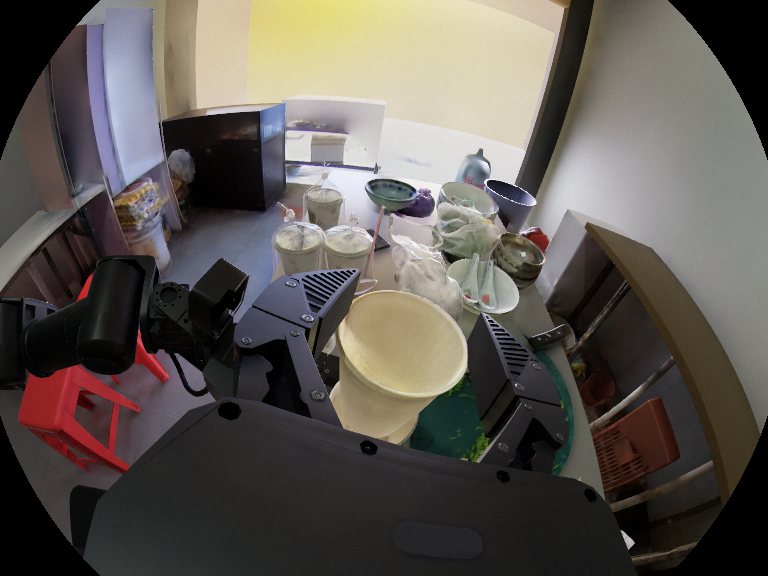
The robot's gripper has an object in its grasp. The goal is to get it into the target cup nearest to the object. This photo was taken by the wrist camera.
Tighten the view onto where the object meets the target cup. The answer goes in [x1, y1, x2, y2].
[270, 320, 470, 520]
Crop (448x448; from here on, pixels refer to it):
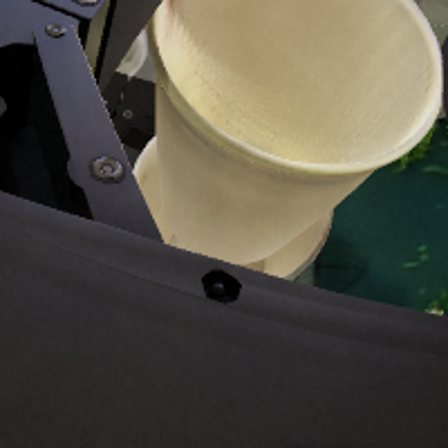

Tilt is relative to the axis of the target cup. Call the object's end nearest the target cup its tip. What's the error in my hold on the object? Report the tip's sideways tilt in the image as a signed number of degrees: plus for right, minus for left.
-4°

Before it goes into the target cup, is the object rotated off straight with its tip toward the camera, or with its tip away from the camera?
It's rotated with its tip toward the camera.

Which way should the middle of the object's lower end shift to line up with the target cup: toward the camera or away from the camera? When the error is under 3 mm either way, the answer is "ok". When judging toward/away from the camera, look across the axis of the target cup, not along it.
Away
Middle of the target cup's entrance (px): (232, 195)
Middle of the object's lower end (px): (229, 201)
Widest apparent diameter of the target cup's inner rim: 195 px
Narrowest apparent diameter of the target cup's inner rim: 174 px
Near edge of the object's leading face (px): (212, 262)
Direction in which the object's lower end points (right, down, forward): [-0.22, 0.76, 0.62]
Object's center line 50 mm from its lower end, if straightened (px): (246, 143)
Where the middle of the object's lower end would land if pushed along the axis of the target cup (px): (228, 204)
